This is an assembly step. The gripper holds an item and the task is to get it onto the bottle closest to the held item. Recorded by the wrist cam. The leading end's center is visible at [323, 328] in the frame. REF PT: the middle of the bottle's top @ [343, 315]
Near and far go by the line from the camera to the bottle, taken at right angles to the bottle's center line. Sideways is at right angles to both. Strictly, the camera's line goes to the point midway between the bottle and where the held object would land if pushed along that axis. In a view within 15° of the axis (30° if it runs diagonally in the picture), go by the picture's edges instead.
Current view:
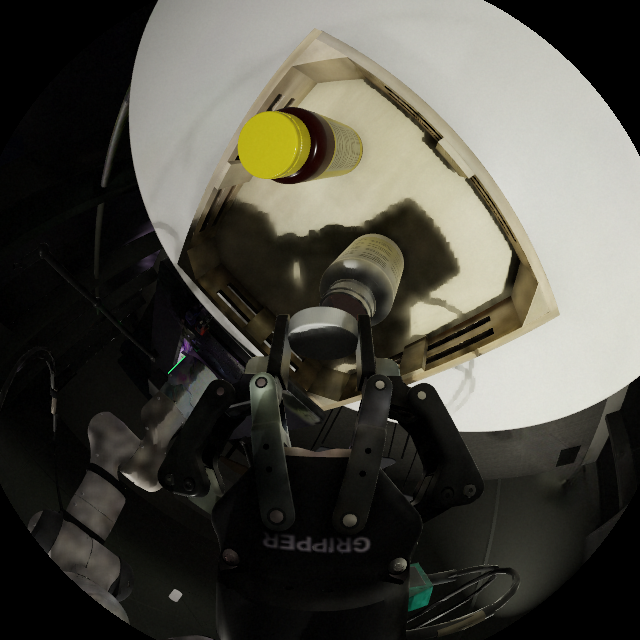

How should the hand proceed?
Tilt the item's tail end 25 deg to the left and 10 deg toward the viewer, pivoting on its leading end. Shift the item 5.8 mm to the right and 3.7 mm away from the viewer. Then slide it straight on.
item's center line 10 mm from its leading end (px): [322, 343]
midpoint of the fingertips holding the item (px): [323, 322]
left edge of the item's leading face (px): [289, 320]
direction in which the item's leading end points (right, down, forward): [0.06, -0.82, 0.57]
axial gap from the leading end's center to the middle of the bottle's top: 23.8 mm
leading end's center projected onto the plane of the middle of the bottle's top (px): [337, 306]
